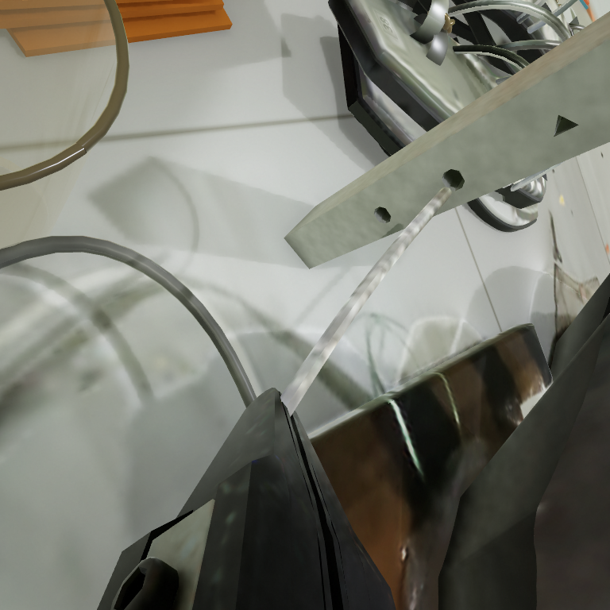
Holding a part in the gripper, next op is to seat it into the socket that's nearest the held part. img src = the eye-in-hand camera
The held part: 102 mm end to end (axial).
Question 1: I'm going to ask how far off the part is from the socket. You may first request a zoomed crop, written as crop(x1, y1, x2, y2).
crop(370, 100, 510, 240)
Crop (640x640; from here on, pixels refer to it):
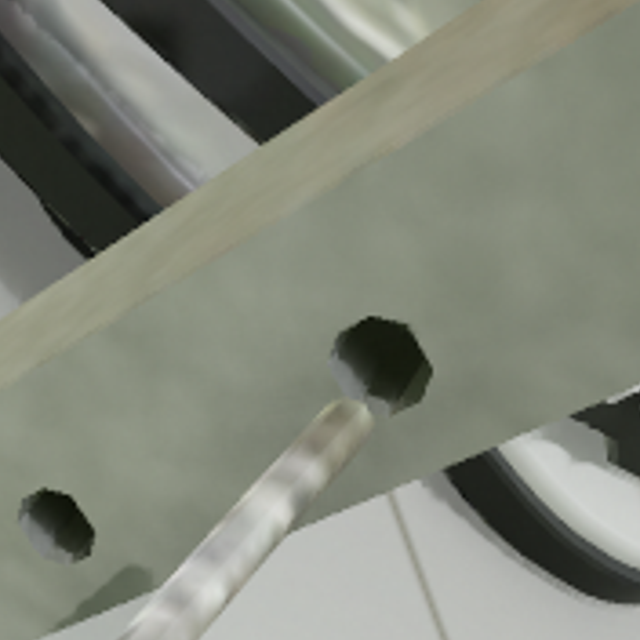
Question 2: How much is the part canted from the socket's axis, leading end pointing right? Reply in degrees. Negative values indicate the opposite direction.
1.1
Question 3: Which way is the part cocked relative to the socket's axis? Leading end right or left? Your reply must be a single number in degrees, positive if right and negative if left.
1.1
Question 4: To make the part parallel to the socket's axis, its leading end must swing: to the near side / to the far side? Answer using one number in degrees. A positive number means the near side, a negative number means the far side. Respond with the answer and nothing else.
-0.9
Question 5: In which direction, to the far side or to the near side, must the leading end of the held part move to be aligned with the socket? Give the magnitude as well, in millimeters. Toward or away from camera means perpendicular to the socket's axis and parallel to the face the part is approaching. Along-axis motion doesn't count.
4 mm to the far side
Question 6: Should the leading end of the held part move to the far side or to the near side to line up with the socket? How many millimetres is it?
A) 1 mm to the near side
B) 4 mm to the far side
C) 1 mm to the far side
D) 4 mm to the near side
B
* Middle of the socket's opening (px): (379, 367)
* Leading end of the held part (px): (348, 421)
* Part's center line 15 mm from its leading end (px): (264, 539)
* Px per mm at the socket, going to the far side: 12.8
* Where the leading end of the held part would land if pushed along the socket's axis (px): (408, 330)
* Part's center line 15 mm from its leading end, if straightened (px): (270, 539)
